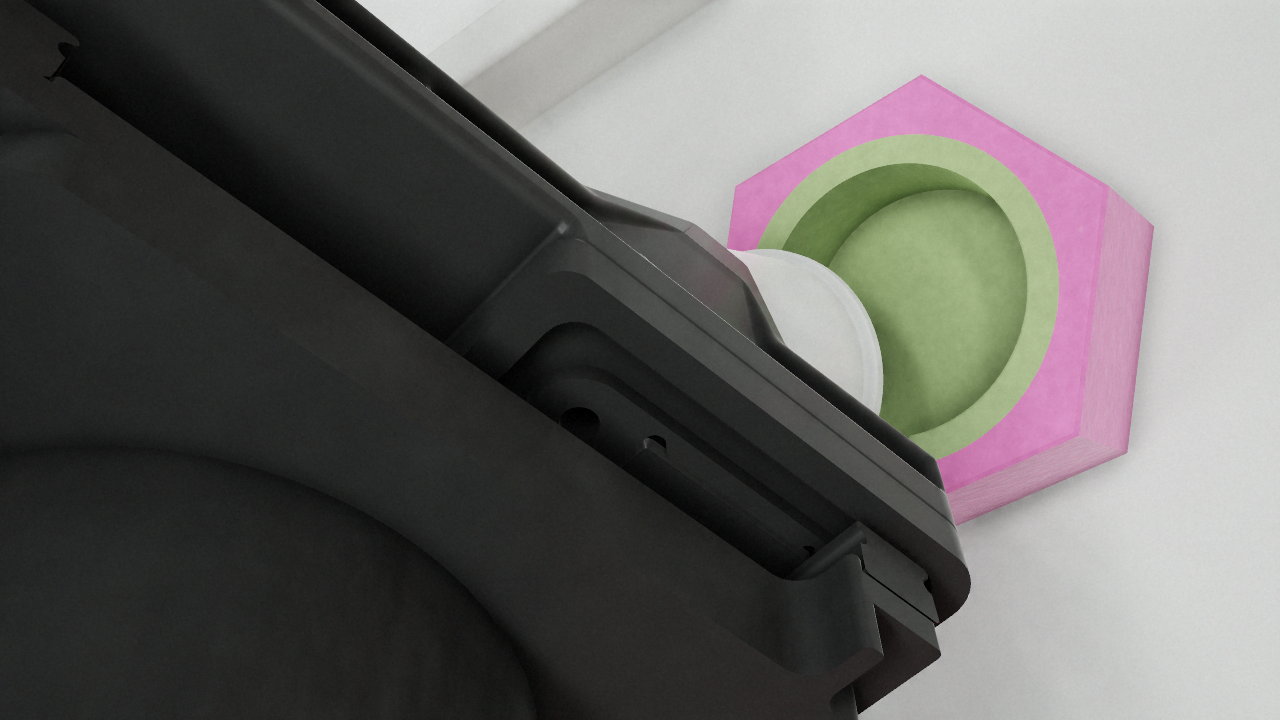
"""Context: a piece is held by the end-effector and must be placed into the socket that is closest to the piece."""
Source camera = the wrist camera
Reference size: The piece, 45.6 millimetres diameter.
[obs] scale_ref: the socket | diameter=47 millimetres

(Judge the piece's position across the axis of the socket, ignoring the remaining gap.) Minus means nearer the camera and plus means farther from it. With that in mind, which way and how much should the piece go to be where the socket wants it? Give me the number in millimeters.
-13 mm
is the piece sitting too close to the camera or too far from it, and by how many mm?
too far from the camera, 13 mm
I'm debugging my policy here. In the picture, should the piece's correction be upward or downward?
Upward
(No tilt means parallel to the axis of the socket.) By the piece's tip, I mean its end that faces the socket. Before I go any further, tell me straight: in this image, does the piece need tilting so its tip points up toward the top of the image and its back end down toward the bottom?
No
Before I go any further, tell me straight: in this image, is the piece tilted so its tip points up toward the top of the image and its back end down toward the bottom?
Yes
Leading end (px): (761, 384)
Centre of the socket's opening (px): (890, 299)
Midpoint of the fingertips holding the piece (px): (614, 339)
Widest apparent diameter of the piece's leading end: 268 px
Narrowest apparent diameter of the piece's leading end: 232 px
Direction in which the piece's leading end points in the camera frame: [0.57, 0.08, 0.82]
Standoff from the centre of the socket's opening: 8 mm
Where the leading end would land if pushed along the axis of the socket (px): (783, 390)
